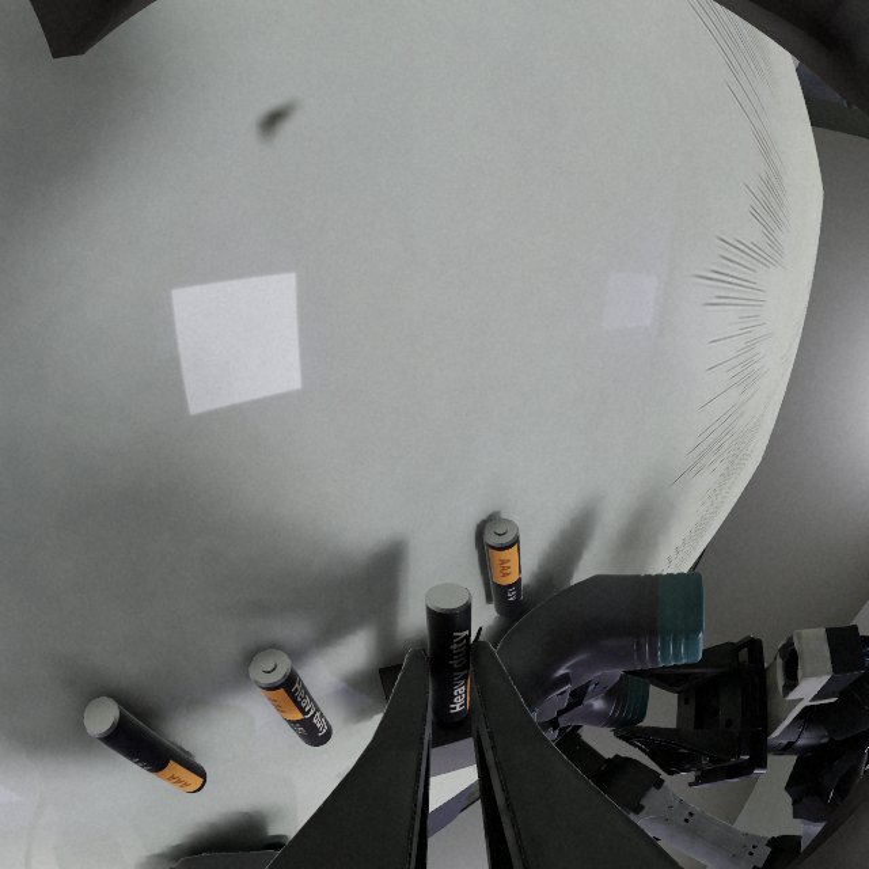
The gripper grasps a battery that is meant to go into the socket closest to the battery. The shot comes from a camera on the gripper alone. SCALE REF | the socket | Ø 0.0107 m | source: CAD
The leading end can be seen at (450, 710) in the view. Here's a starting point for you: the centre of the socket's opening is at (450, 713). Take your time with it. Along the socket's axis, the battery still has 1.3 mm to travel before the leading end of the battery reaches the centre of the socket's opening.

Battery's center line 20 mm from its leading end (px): (449, 667)
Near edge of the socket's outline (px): (449, 730)
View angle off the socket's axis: 22.2°
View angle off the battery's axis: 34.3°
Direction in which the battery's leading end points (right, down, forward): [0.03, 0.95, 0.32]
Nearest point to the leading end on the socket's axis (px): (450, 711)
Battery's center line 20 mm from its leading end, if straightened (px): (450, 680)
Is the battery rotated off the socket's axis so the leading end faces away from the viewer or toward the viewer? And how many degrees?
Toward, 11.8°
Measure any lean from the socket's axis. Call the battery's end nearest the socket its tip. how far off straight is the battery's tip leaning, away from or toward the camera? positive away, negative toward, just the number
-11.8°
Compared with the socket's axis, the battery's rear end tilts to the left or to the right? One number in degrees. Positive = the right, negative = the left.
-1.0
